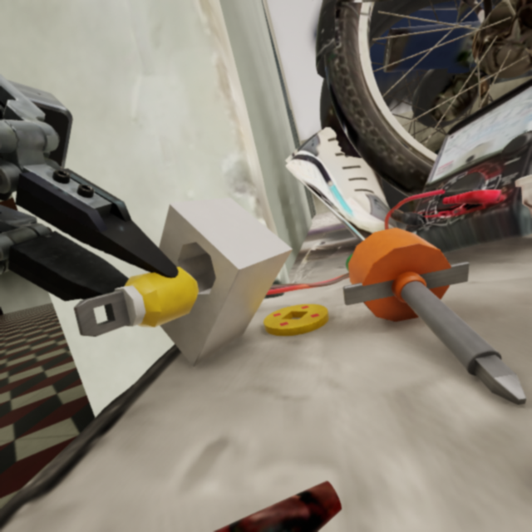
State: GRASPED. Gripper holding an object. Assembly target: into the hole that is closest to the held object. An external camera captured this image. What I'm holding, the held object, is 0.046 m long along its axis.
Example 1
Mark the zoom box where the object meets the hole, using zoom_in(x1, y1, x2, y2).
zoom_in(0, 120, 280, 400)
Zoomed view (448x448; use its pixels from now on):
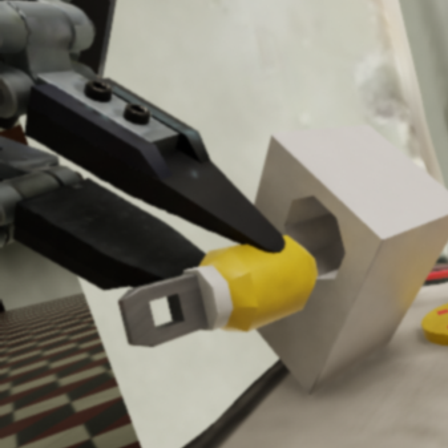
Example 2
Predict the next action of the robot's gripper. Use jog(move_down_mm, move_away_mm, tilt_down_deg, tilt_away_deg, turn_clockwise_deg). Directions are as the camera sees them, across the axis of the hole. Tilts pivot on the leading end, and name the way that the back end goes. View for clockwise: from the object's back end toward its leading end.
jog(-6.9, 4.3, 3, 6, 0)
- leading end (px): (304, 267)
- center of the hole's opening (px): (313, 238)
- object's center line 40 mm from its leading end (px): (158, 312)
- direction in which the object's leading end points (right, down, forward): [0.53, -0.17, 0.83]
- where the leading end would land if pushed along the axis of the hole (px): (329, 257)
